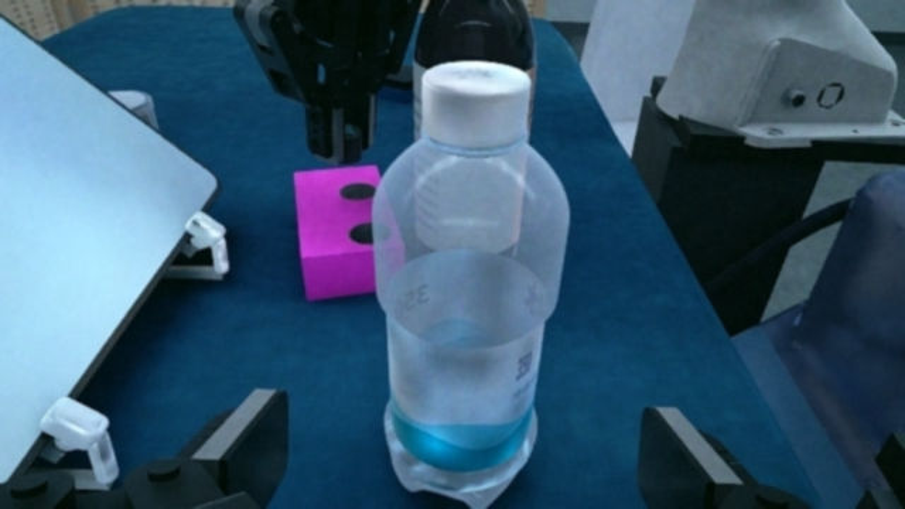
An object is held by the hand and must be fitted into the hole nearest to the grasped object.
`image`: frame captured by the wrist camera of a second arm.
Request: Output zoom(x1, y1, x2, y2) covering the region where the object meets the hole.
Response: zoom(260, 120, 410, 270)
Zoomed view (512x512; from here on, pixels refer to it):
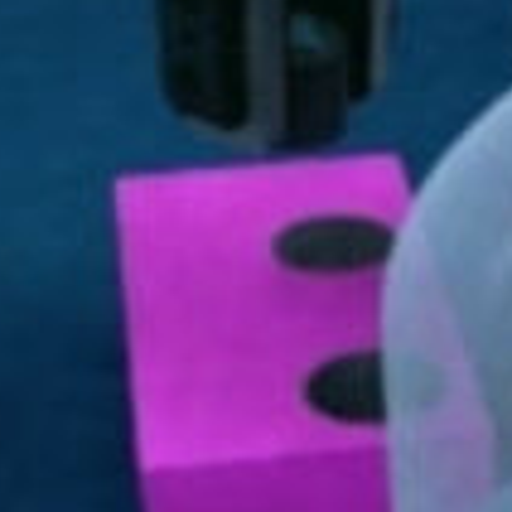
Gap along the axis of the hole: 0.024 m
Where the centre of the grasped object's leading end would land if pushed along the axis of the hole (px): (297, 238)
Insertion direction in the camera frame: [-0.02, 0.83, 0.56]
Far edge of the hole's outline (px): (332, 215)
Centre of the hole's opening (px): (335, 243)
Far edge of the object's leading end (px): (286, 97)
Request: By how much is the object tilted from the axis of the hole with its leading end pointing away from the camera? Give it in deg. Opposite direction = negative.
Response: +3
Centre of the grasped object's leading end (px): (287, 124)
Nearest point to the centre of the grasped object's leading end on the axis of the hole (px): (326, 128)
